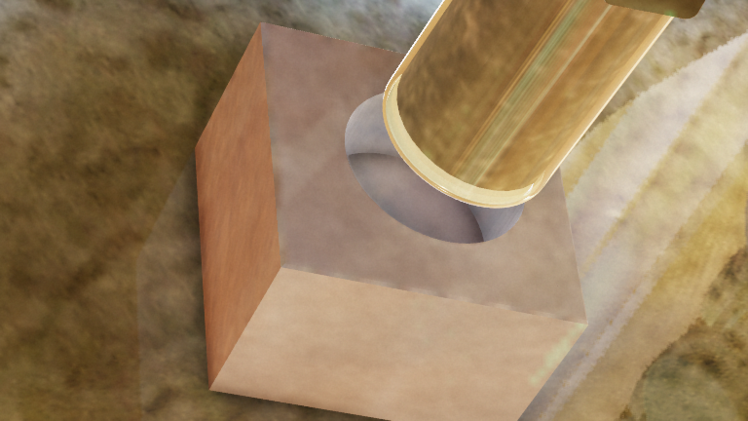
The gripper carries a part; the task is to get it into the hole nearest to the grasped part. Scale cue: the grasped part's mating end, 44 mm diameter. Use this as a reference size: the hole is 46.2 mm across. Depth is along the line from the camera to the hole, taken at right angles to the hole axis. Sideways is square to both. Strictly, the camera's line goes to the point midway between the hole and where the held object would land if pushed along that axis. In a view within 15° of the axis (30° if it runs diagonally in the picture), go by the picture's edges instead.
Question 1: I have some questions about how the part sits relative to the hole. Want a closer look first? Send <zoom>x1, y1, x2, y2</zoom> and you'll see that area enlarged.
<zoom>220, 0, 600, 380</zoom>
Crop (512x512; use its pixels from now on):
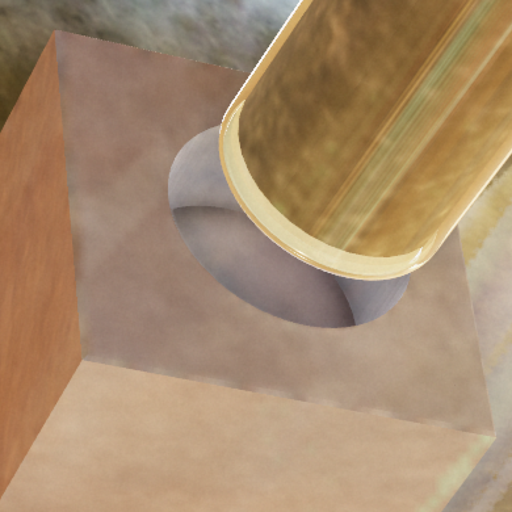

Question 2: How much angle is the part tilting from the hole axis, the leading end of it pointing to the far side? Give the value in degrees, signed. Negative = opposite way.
-1

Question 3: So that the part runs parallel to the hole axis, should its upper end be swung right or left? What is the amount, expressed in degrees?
3° left

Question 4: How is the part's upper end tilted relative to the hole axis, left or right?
right

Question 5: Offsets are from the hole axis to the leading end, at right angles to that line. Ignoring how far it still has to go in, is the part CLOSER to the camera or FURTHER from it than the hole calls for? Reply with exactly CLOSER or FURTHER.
FURTHER

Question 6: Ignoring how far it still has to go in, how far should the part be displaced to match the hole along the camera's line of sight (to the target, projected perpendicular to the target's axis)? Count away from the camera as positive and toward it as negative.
-8 mm

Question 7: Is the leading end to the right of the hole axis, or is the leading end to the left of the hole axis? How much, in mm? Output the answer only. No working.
2 mm right

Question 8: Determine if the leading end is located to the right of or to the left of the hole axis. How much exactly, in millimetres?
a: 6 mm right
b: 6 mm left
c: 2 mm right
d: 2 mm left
c
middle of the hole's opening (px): [291, 222]
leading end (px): [325, 188]
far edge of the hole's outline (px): [337, 150]
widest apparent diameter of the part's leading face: 244 px
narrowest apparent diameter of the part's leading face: 155 px
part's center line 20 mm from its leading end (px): [378, 115]
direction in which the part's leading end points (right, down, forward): [-0.43, 0.61, 0.67]
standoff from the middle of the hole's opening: 4 mm
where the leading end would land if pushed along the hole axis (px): [316, 203]
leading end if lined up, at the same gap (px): [300, 207]
